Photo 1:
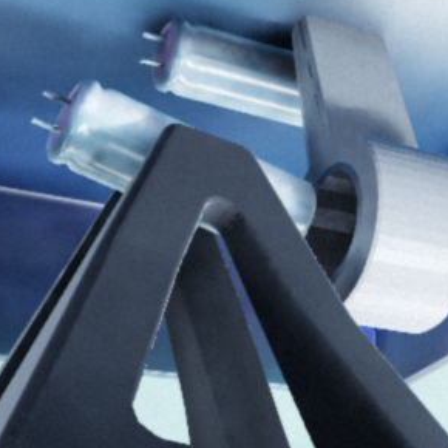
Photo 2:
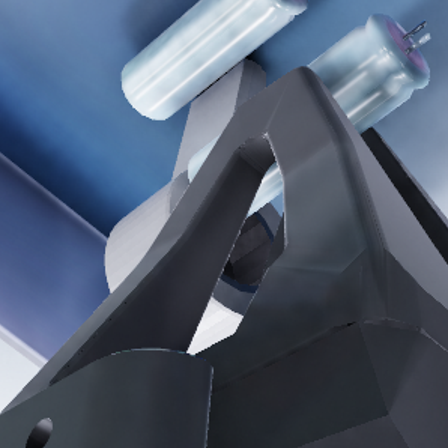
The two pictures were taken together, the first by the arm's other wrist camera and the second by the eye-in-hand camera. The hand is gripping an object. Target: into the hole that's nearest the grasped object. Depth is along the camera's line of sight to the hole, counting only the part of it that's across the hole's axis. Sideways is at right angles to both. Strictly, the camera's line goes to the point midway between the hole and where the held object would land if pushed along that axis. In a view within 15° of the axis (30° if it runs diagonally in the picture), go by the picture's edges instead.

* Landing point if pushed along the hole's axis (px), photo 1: (305, 224)
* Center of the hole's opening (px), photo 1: (330, 223)
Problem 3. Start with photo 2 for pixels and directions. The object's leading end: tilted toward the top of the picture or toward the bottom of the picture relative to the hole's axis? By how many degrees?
Down, 1°
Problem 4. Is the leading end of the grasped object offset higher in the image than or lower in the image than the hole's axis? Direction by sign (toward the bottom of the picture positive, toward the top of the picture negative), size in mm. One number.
-8.9
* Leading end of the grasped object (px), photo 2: (213, 191)
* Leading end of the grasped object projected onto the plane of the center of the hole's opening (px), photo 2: (206, 196)
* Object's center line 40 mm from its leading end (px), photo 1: (67, 118)
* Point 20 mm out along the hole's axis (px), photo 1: (211, 199)
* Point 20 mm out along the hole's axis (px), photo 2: (320, 183)
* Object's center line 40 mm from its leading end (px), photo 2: (402, 46)
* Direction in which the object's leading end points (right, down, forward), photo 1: [0.82, 0.43, 0.37]
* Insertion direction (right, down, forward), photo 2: [-0.66, 0.48, 0.58]
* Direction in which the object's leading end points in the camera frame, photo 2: [-0.73, 0.56, 0.39]
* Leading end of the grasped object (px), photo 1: (295, 222)
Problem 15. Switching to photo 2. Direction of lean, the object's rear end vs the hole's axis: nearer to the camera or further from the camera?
Further
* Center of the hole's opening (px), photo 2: (236, 240)
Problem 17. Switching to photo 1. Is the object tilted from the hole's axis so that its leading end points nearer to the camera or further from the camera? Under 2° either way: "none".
Nearer
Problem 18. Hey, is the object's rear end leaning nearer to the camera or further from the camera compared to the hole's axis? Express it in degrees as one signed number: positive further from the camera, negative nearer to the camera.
3
